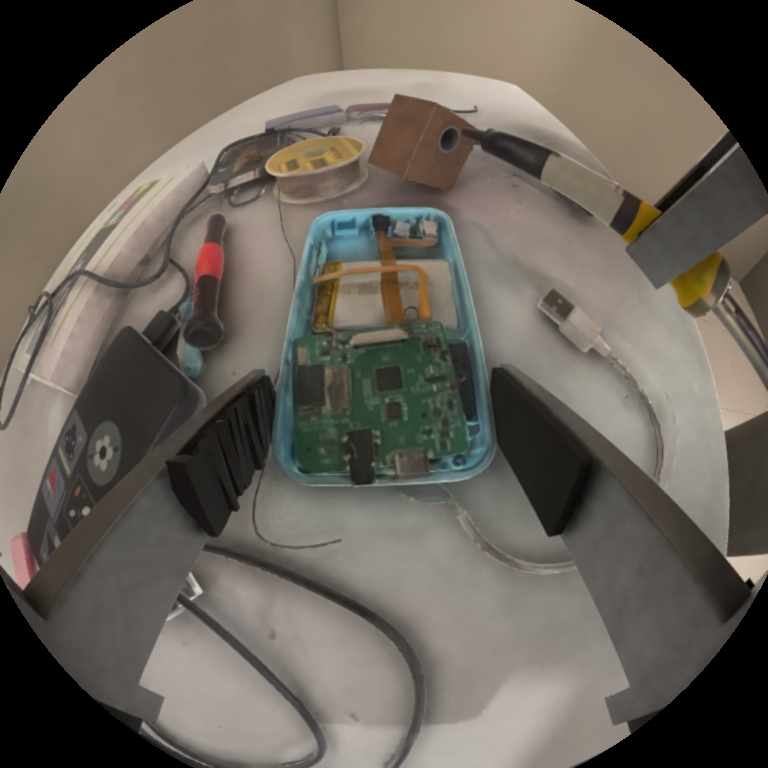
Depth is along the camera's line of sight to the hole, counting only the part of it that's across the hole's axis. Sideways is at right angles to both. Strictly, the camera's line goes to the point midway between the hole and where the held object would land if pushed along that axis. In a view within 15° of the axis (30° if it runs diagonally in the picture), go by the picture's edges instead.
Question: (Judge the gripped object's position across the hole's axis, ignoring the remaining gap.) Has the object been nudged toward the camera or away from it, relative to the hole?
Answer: Toward it
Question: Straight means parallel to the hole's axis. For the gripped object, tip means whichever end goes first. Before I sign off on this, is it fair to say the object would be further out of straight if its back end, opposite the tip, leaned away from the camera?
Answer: Yes
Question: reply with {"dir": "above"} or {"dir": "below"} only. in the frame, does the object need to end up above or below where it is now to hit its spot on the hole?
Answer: {"dir": "below"}
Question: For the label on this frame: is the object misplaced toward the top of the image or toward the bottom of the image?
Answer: Top
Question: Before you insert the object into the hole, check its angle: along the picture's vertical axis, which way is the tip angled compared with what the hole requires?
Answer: Down
